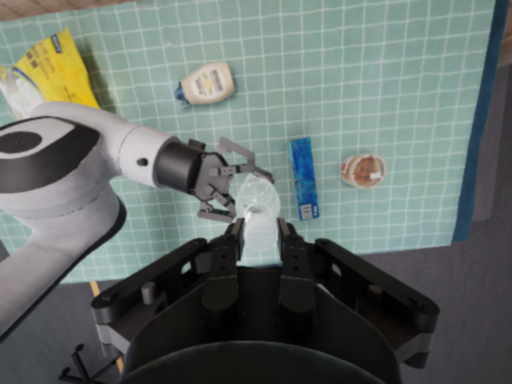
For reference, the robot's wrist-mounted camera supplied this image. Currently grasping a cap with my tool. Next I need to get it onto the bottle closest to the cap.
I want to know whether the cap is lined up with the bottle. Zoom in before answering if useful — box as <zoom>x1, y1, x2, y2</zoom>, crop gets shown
<zoom>210, 190, 310, 290</zoom>
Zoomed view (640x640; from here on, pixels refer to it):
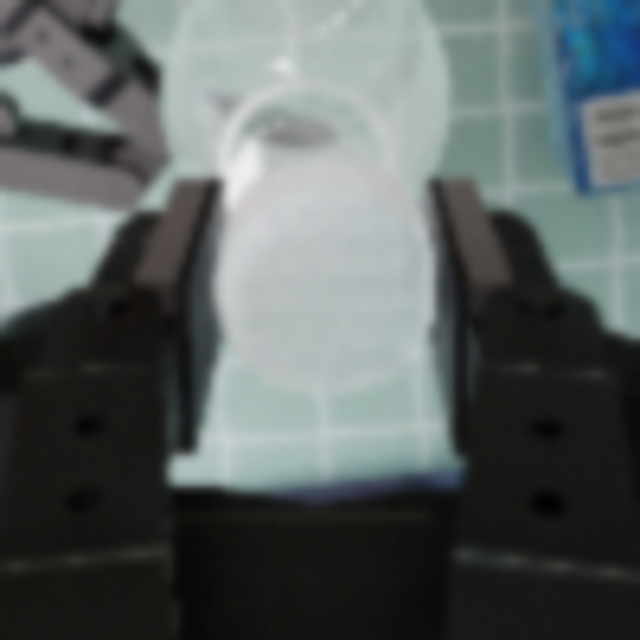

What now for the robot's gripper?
Move the cap 2.5 mm left and 2.1 mm to the near side. Then push it straight on.

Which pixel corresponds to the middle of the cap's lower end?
(324, 252)

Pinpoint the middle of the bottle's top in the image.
(307, 194)

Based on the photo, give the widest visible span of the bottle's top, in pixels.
163

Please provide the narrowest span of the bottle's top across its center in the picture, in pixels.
152

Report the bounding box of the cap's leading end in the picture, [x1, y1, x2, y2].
[220, 153, 429, 347]

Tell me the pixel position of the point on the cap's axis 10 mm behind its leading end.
(324, 284)

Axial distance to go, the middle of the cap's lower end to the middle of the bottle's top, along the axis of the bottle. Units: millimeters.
Hard to tell at this size: about 10 to 28 mm. A closer look would help.

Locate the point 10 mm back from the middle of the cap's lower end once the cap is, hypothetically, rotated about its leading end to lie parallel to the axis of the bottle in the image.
(325, 285)

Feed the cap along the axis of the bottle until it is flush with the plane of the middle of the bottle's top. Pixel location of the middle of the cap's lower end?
(322, 206)
